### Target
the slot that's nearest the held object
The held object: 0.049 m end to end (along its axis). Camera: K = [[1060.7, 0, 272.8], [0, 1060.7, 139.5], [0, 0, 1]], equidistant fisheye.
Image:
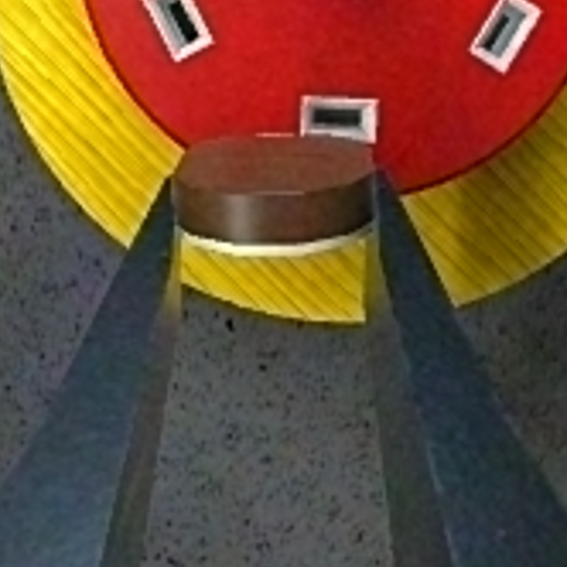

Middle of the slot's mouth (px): (339, 119)
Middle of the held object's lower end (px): (283, 138)
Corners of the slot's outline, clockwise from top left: (308, 102), (371, 105), (370, 136), (307, 134)
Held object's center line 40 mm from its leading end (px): (272, 204)
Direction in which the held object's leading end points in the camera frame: [0.04, -0.21, 0.98]
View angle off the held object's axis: 12°
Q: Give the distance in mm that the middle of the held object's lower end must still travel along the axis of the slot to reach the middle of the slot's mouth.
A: Unclear from nearly end-on: probably 11 to 33 mm. A look from the side would help.
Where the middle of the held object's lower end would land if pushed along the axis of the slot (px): (286, 127)
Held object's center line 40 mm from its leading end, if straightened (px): (278, 160)
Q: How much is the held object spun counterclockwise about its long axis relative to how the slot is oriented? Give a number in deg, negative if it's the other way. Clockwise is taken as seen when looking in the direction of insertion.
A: 3
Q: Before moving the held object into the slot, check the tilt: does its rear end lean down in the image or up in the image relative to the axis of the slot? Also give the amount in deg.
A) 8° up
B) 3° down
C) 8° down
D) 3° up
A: C
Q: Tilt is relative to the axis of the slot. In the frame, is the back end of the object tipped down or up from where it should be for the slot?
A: down
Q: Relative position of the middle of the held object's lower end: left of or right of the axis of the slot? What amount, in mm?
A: Left, 10.0 mm
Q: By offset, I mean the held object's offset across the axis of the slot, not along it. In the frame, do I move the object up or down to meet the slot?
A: up
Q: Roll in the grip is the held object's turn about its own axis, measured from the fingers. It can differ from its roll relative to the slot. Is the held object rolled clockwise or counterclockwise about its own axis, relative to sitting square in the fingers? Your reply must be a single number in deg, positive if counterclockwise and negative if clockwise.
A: 3
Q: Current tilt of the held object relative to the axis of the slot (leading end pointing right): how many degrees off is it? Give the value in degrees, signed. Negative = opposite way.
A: 1
